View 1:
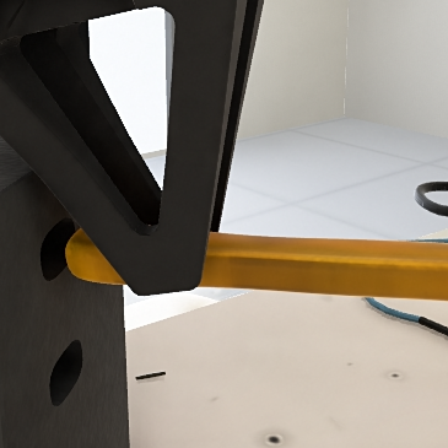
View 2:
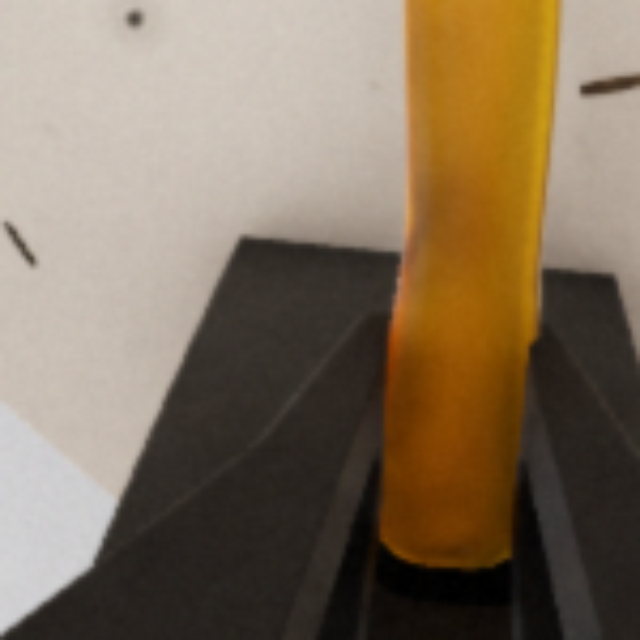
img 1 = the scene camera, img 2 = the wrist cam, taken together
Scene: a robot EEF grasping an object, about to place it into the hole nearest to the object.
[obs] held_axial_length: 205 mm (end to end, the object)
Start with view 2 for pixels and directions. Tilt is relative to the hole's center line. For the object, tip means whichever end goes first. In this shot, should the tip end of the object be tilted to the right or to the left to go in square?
It should be tilted to the left.
